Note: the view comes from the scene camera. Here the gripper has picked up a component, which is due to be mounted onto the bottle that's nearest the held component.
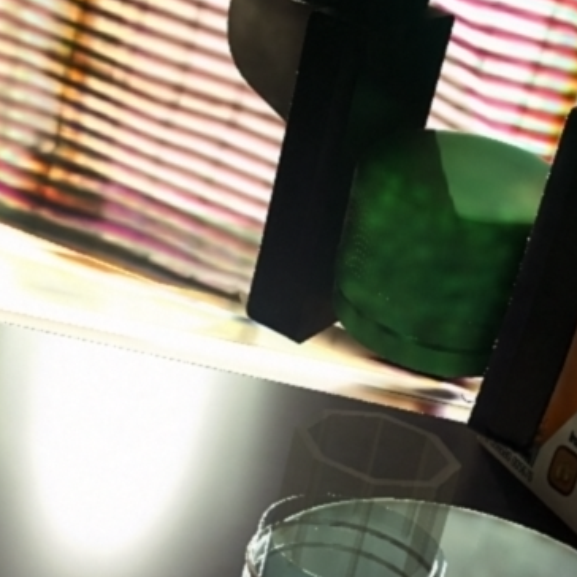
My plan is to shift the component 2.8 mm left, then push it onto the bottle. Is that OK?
No. Tilt the component's tail end 13 degrees away from the camera, pivoting on its leading end. Then make that move, and slide it straight on.

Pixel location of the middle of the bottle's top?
(378, 446)

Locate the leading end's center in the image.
(436, 315)

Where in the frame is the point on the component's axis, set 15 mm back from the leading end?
(464, 203)

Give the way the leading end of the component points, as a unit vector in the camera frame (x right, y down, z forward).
[-0.16, 0.84, 0.53]

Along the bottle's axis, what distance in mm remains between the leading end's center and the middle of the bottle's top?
18.0 mm

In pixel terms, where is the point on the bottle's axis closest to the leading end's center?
(413, 310)

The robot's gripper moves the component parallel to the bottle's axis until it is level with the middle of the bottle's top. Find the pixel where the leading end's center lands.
(400, 451)
